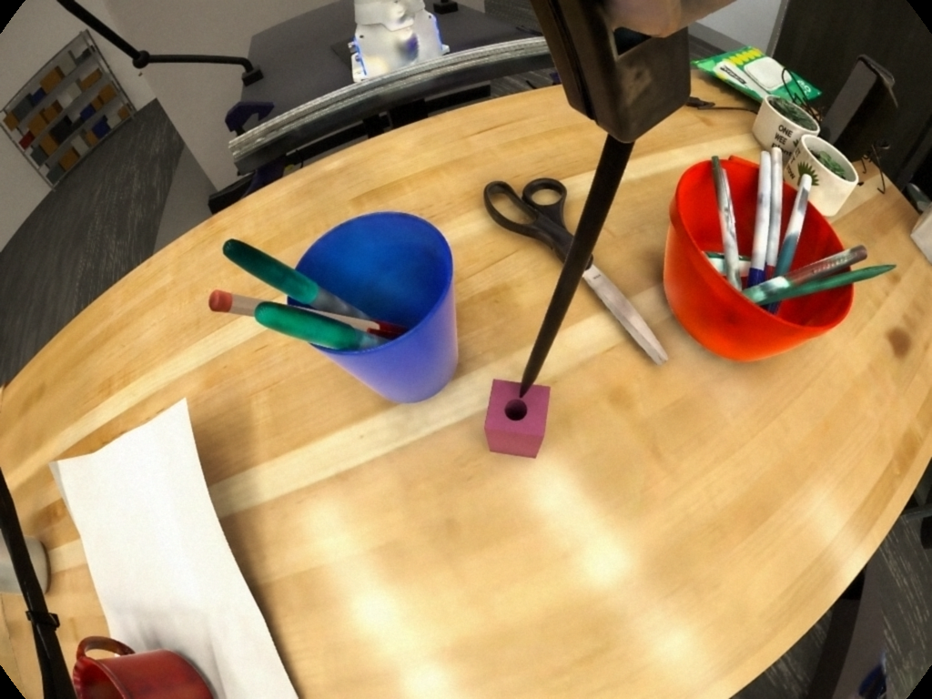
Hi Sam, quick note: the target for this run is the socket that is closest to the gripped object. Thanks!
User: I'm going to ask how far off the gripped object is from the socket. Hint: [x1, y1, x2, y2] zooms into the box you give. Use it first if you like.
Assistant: [470, 360, 570, 460]
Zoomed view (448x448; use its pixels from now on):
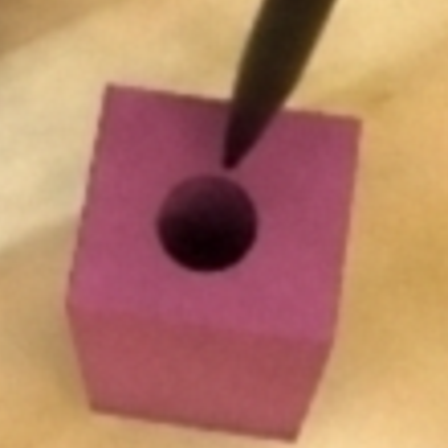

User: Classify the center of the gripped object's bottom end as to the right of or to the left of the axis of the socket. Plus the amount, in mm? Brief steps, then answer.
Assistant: Bottom at [229, 163], socket at [207, 223]
Gap along the axis ≈ 0.5 mm
Pushed straight in, it lands at [228, 165]
Its miss has a component of 17.7 px to the right
Scale that way ≈ 9.7 px/mm
Offset = 17.7 / 9.7 = 1.8 mm
Answer: 1.8 mm right

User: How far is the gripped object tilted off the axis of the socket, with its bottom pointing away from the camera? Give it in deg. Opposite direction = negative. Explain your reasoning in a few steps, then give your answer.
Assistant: Bottom at [229, 163]
30 mm back along its center line: [292, 18]
If it were straight, that would be at [237, 51]
The difference has a component of 39.3 px further from the camera
At about 10.59 px/mm, that's 39.3 / 10.59 = 3.7 mm
Its rear end leans asin(3.7 / 30) = 7° that way, so its bottom points nearer to the camera
Answer: -7

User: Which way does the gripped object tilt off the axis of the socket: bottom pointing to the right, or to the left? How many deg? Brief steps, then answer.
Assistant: Bottom at [229, 163]
30 mm back along its center line: [292, 18]
If it were straight, that would be at [237, 51]
The difference has a component of 52.7 px to the right
At about 11.35 px/mm, that's 52.7 / 11.35 = 4.6 mm
Its rear end leans asin(4.6 / 30) = 9° that way, so its bottom points to the left
Answer: 9 deg left

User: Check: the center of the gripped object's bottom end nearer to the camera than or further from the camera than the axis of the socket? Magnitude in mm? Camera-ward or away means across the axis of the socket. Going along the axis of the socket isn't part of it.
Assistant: 6.4 mm further
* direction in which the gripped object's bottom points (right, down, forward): [-0.06, 0.53, 0.85]
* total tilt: 11 deg
